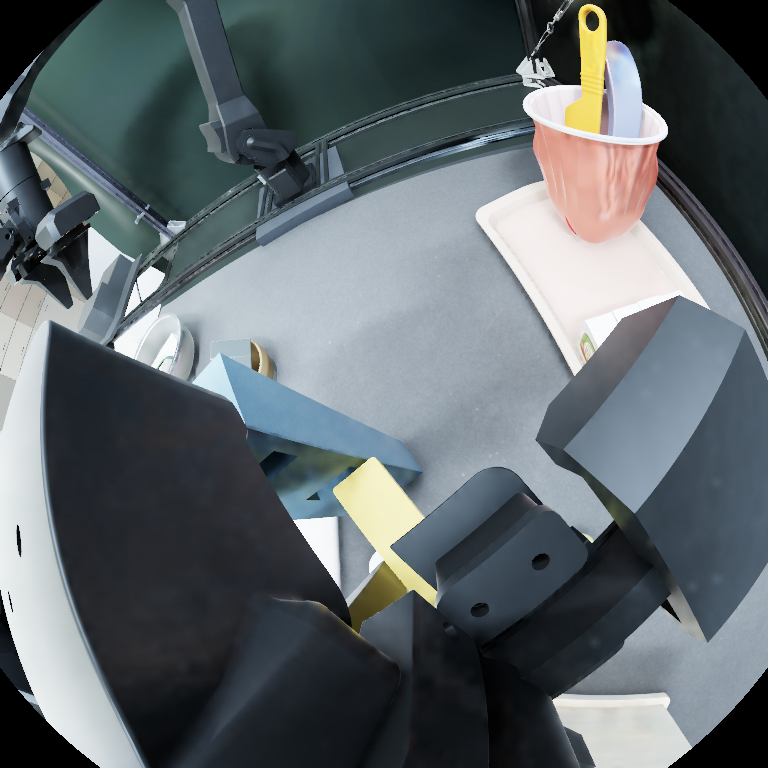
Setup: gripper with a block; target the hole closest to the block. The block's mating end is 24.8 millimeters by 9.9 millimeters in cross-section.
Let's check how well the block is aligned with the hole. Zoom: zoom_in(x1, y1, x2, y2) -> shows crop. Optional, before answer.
zoom_in(250, 380, 440, 570)
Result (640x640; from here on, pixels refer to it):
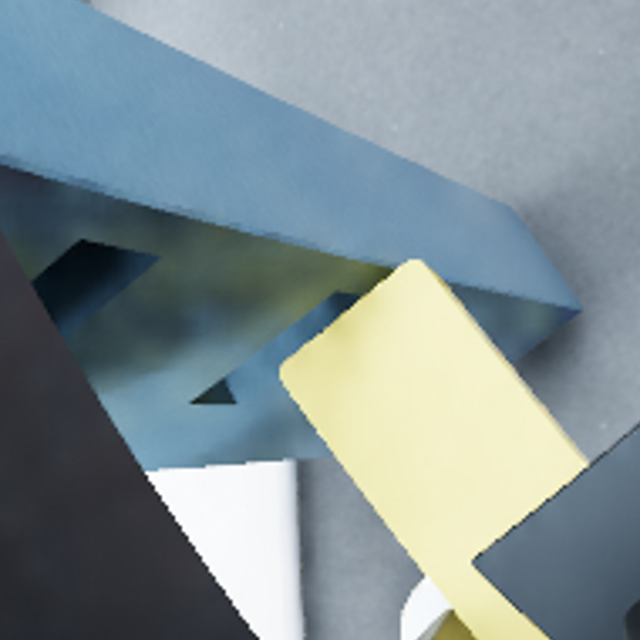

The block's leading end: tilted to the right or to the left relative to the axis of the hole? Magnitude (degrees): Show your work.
Leading end at [354, 316]
30 mm back along its center line: [489, 490]
If it were straight, that would be at [472, 501]
The difference has a component of 20.6 px to the right
At about 7.71 px/mm, that's 20.6 / 7.71 = 2.7 mm
Its back end leans asin(2.7 / 30) = 5° that way, so its leading end points to the left
Answer: Left, 5°

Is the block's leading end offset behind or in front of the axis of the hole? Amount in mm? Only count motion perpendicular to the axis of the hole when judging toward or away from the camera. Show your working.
Leading end at [354, 316], hole at [283, 352]
Gap along the axis ≈ 1.5 mm
Pushed straight in, it lands at [348, 307]
Its miss has a component of 5.9 px toward the viewer
Scale that way ≈ 2.23 px/mm
Offset = 5.9 / 2.23 = 2.6 mm
Answer: In front, 2.6 mm

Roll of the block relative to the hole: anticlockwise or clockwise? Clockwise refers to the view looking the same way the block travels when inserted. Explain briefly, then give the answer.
Across its leading end, its midline runs from [285, 370] to [424, 260]
Matched to the hole, that would run from [292, 371] to [419, 258]
So it's rolled about 11° clockwise
Answer: Clockwise

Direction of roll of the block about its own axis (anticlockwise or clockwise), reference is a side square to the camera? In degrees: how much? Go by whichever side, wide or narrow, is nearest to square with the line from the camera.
Anticlockwise, 8°

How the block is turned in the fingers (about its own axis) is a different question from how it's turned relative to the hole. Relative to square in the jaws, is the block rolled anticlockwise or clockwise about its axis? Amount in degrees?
Clockwise, 9°

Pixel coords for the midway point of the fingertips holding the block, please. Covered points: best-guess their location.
[553, 582]

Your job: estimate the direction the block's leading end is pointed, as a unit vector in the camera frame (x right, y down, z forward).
[-0.60, -0.68, 0.42]

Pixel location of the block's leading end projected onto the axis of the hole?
[288, 360]
